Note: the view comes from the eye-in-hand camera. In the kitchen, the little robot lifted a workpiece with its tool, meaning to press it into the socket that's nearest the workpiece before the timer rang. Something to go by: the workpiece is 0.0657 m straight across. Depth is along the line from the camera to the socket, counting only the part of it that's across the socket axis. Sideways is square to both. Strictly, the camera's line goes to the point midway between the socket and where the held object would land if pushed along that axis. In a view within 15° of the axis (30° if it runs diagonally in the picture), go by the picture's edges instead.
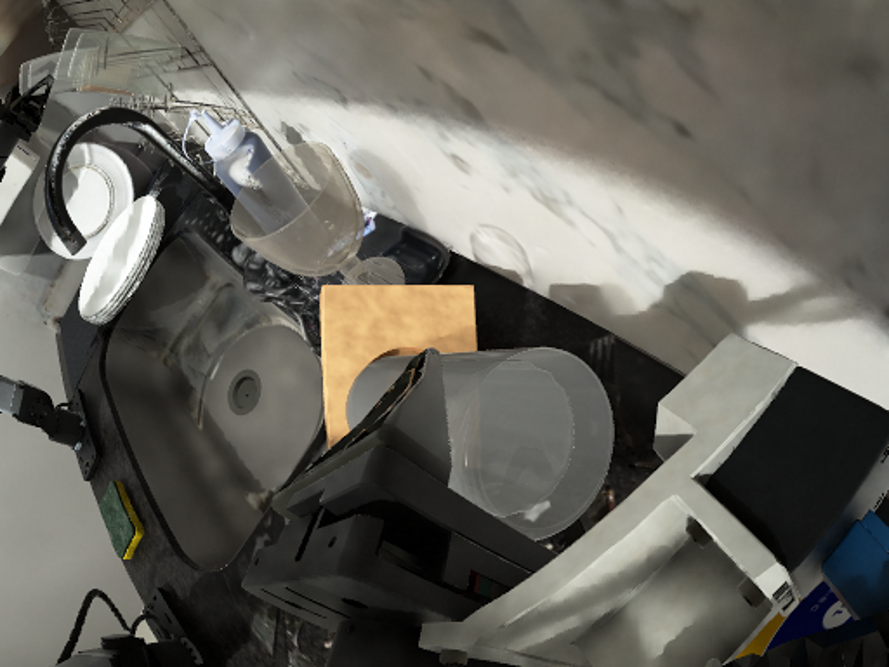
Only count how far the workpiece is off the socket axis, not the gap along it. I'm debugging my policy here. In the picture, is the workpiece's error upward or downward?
Downward

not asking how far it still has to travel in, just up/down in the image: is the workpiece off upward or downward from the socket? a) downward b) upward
a

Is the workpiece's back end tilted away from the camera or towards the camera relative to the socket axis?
away

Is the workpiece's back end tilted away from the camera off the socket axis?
yes

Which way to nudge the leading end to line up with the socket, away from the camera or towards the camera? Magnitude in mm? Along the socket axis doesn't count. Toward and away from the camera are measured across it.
away, 5.9 mm

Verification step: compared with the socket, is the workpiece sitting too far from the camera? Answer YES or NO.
NO

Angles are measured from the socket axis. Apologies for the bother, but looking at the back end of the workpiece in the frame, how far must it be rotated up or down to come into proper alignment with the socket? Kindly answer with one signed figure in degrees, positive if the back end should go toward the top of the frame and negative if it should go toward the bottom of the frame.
-4°
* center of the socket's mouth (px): (408, 403)
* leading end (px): (397, 408)
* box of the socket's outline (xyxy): [352, 347, 460, 458]
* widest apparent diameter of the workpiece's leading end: 105 px
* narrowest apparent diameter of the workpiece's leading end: 99 px
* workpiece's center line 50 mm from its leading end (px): (429, 417)
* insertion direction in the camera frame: [-0.34, 0.06, 0.94]
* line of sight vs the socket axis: 16°
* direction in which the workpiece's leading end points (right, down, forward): [-0.43, 0.08, 0.90]
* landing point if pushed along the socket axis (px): (396, 408)
